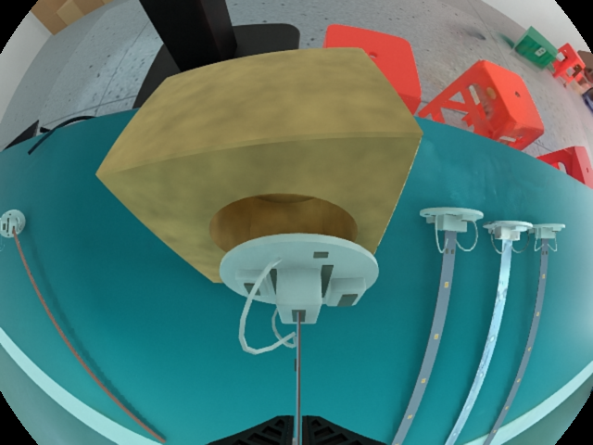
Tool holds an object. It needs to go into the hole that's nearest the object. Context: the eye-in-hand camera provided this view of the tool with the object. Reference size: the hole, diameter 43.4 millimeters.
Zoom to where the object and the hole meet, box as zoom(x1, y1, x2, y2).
zoom(90, 105, 430, 445)
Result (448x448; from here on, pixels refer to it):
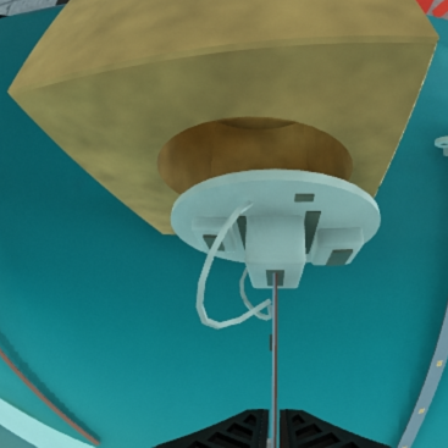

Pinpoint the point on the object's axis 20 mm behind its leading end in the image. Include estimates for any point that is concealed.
[275, 323]

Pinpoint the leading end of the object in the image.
[275, 225]

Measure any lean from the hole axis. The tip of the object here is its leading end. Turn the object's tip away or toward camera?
toward

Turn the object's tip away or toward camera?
toward

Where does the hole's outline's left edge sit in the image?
[160, 177]

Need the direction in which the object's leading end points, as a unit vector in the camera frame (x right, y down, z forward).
[0.01, -0.80, 0.60]

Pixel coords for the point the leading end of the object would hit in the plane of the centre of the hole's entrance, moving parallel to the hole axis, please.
[274, 176]

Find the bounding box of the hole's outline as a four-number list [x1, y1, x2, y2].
[157, 116, 352, 212]

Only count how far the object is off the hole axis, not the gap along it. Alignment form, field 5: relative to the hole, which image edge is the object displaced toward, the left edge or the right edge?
Right edge

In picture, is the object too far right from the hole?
Yes

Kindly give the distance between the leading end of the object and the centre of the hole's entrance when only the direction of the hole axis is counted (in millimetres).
11.4

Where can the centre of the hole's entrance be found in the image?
[254, 178]

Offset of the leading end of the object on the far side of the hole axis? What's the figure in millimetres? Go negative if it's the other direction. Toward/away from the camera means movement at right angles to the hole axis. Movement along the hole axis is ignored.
-0.8

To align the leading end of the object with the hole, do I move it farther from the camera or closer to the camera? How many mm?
0.8 mm farther

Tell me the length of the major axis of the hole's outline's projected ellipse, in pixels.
195

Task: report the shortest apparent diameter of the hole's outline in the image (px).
96

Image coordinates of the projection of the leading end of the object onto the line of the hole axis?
[254, 226]

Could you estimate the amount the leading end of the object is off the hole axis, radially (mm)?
4.5
